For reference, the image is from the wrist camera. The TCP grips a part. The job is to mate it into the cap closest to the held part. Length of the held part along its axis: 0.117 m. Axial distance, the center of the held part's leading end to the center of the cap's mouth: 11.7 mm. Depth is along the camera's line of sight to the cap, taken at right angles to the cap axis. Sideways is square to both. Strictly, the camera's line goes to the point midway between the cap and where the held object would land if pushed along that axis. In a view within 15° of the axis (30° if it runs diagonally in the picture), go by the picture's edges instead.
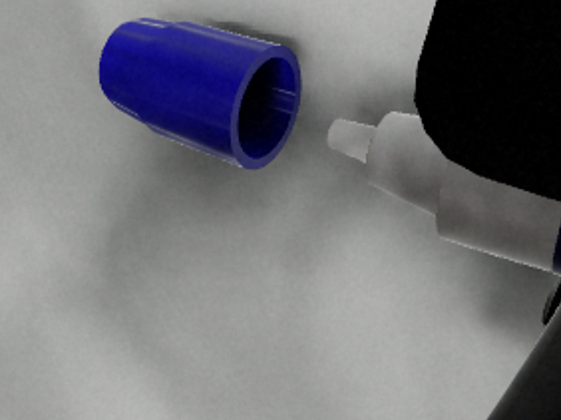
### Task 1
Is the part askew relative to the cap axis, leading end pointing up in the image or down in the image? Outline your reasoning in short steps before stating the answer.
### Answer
Leading end at x=334, y=132
20 mm back along its center line: x=476, y=177
If it were straight, that would be at x=477, y=171
The difference has a component of 5.9 px down in the image
At about 7.94 px/mm, that's 5.9 / 7.94 = 0.7 mm
Its rear end leans asin(0.7 / 20) = 2° that way, so its leading end points up in the image
So: up
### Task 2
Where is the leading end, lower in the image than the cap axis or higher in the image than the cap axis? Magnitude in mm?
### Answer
0.6 mm lower
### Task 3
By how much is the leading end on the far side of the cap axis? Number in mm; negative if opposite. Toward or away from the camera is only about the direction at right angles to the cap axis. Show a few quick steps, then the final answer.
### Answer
Leading end at x=334, y=132, cap at x=267, y=108
Gap along the axis ≈ 11.7 mm
Pushed straight in, it lands at x=260, y=110
Its miss has a component of 6.1 px towards the camera
Scale that way ≈ 3.51 px/mm
Offset = 6.1 / 3.51 = 1.7 mm
So: -1.7
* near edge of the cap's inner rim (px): x=241, y=99
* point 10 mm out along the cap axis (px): x=329, y=126
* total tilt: 2 deg
